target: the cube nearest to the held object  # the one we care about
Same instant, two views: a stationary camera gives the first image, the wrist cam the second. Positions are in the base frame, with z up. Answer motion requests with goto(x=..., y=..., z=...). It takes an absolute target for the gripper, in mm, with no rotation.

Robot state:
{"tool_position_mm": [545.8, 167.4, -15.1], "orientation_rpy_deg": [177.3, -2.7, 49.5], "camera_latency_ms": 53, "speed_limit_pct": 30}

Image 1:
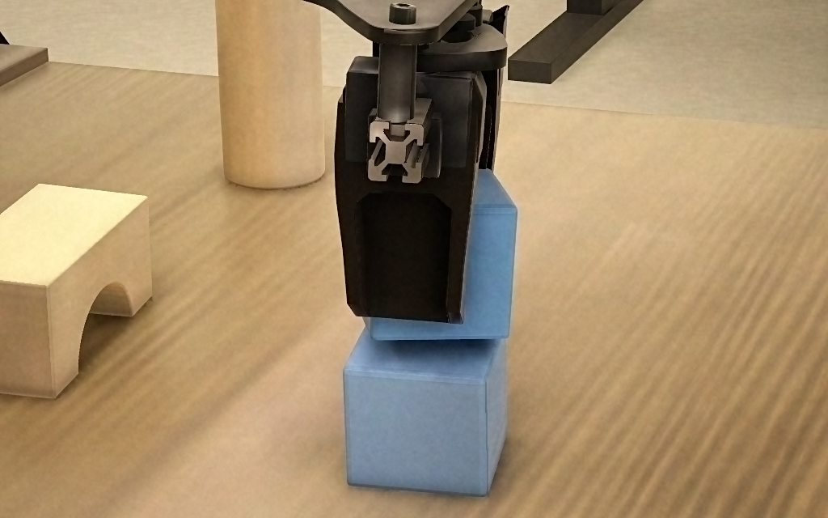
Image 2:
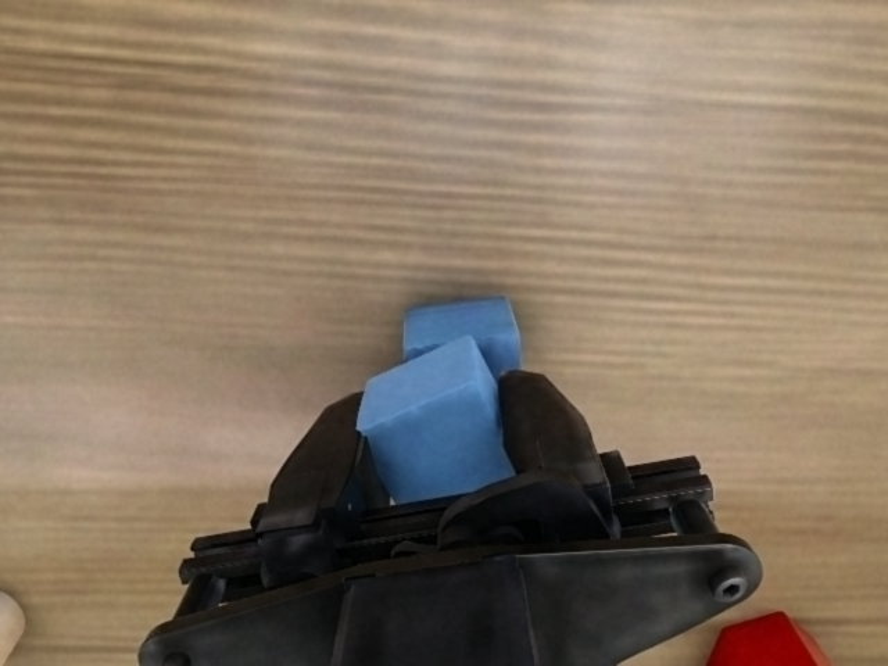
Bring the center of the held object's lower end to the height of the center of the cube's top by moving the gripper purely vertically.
goto(x=545.8, y=167.4, z=-18.5)
